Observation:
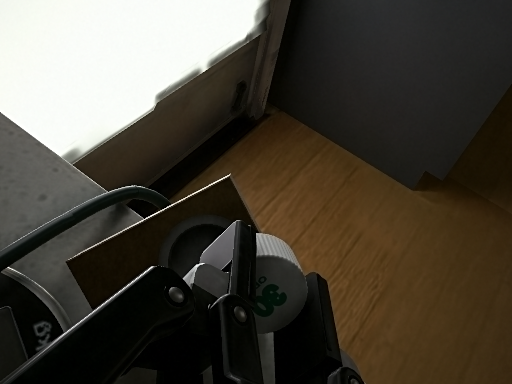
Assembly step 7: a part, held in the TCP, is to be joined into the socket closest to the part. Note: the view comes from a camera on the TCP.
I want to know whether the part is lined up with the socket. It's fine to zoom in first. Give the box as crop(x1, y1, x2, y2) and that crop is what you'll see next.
crop(90, 74, 400, 384)
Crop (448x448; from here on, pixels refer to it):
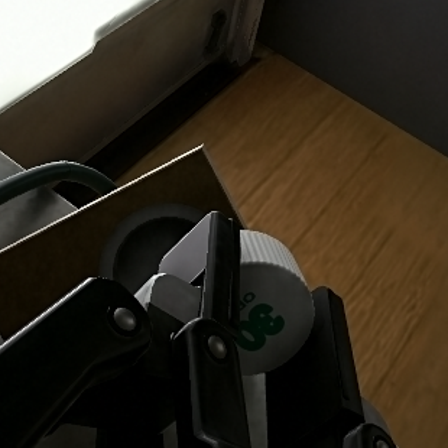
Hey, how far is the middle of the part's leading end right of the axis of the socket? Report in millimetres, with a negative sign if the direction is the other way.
19.2
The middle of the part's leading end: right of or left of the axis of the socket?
Right
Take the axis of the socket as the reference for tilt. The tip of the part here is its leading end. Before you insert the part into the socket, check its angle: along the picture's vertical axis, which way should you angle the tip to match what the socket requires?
Down
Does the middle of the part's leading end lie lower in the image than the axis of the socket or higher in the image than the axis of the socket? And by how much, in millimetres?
Higher, 4.0 mm
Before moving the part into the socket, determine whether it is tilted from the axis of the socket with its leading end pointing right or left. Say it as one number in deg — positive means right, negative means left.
-8
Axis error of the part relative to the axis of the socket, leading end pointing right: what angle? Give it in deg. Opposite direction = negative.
-8
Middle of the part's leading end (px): (238, 286)
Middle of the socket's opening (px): (169, 272)
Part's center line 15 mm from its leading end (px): (249, 320)
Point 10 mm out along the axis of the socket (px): (166, 280)
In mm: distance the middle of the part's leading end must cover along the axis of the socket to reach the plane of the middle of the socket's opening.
Can't tell exactly from nearly end-on: roughly 20 to 41 mm. A side view would settle it.
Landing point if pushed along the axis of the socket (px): (236, 258)
